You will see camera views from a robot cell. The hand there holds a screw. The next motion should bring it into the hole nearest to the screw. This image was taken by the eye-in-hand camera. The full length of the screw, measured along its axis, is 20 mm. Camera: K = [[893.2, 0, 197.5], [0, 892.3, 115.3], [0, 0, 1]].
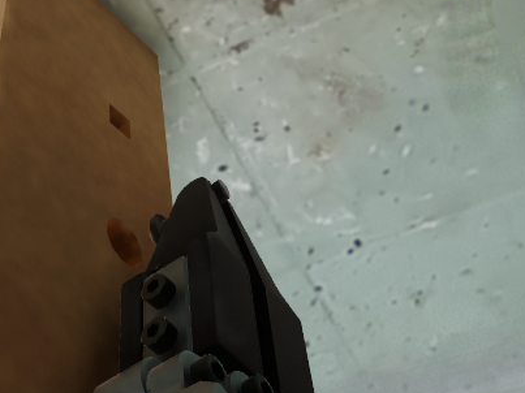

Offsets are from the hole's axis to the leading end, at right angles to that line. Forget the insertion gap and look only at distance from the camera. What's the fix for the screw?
Move it toward the camera.
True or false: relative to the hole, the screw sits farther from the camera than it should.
True
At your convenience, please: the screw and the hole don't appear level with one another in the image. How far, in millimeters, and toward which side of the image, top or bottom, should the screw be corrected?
Toward the top, 3.2 mm
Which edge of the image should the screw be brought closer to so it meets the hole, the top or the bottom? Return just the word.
top
